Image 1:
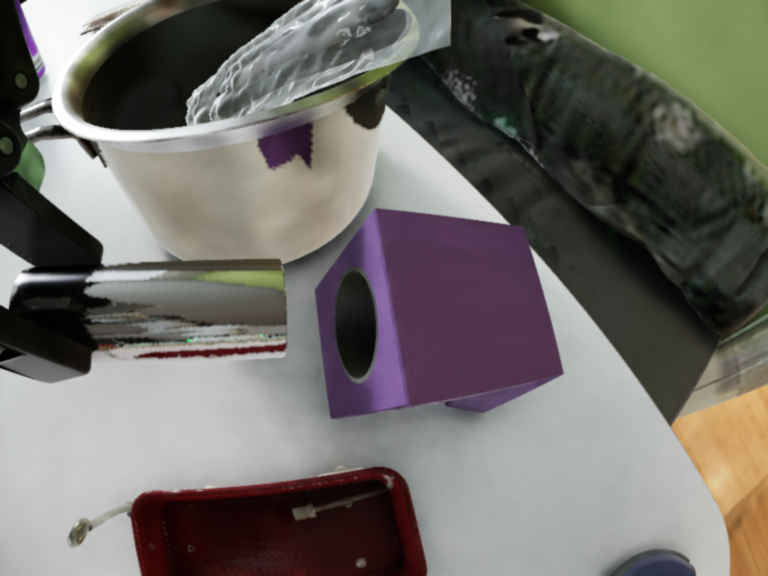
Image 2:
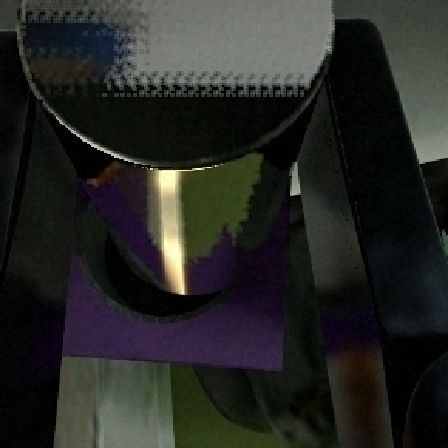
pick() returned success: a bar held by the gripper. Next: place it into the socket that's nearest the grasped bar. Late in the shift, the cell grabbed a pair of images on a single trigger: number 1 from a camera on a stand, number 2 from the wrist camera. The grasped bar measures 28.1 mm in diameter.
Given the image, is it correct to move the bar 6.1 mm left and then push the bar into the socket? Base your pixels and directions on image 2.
Not yet. Swing the bar's rear end 5° down in the image, pivoting on its leading end. Then make that move, and slide it straight in.
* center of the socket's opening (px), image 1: x=353, y=324
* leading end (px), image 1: x=280, y=307
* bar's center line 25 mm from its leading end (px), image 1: x=194, y=311
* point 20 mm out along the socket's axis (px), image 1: x=286, y=326
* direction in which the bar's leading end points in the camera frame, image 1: [0.93, -0.03, 0.37]
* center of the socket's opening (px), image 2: x=163, y=233
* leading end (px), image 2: x=191, y=214
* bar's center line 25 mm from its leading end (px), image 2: x=188, y=177
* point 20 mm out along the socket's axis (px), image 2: x=157, y=220
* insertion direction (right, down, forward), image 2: [-0.01, 0.19, 0.98]
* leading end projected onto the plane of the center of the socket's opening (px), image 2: x=194, y=229
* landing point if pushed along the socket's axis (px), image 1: x=349, y=306
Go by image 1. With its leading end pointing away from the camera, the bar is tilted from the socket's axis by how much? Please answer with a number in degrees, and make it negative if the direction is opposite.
-5
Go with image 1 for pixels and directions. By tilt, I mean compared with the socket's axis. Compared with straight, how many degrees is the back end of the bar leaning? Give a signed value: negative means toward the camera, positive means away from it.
+5°
